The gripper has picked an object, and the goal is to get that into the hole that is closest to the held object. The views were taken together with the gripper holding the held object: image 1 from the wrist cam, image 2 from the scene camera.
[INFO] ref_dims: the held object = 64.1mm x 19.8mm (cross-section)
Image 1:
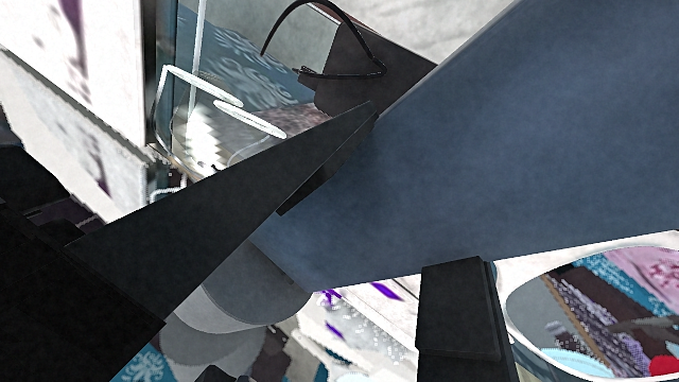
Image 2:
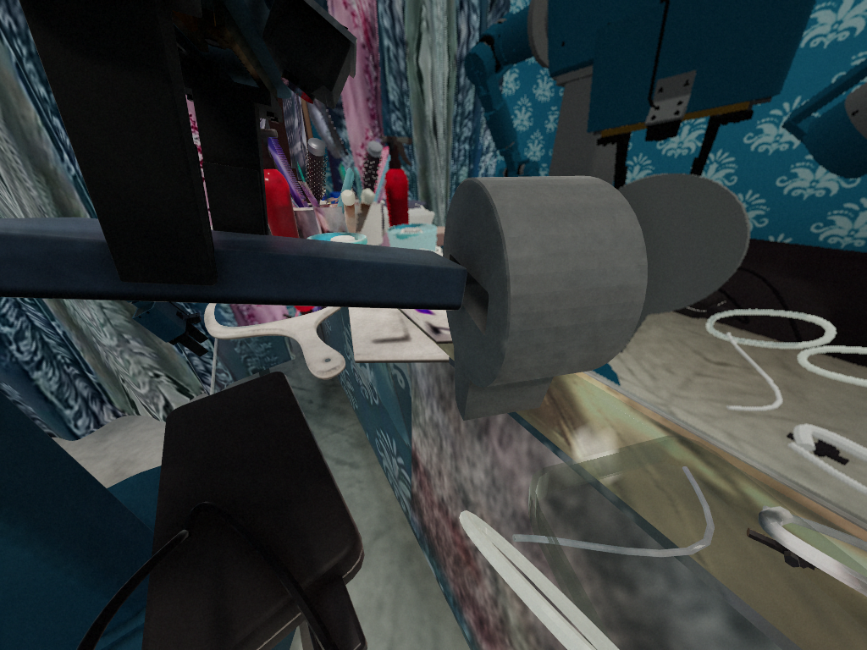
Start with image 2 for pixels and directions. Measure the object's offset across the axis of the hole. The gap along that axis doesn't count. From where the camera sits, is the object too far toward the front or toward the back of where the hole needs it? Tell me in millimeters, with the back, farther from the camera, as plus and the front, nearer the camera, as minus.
+8.3 mm

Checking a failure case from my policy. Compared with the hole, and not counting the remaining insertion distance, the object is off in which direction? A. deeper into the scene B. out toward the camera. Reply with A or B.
A

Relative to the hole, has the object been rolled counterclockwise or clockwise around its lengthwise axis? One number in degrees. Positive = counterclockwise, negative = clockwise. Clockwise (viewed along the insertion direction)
7

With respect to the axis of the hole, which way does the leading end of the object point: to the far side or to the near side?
far side

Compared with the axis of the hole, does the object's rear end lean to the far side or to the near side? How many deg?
6° to the near side
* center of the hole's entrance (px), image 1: (272, 243)
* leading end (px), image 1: (284, 254)
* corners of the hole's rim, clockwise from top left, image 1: (234, 216), (255, 203), (304, 266), (291, 286)
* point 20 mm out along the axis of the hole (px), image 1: (288, 235)
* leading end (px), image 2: (446, 276)
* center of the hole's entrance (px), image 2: (464, 288)
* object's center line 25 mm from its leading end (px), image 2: (401, 273)
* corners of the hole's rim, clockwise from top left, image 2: (449, 253), (489, 293), (484, 337), (449, 285)
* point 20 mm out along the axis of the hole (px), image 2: (427, 291)
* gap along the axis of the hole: 7.5 mm
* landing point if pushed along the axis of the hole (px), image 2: (459, 275)
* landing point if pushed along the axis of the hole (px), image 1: (278, 257)
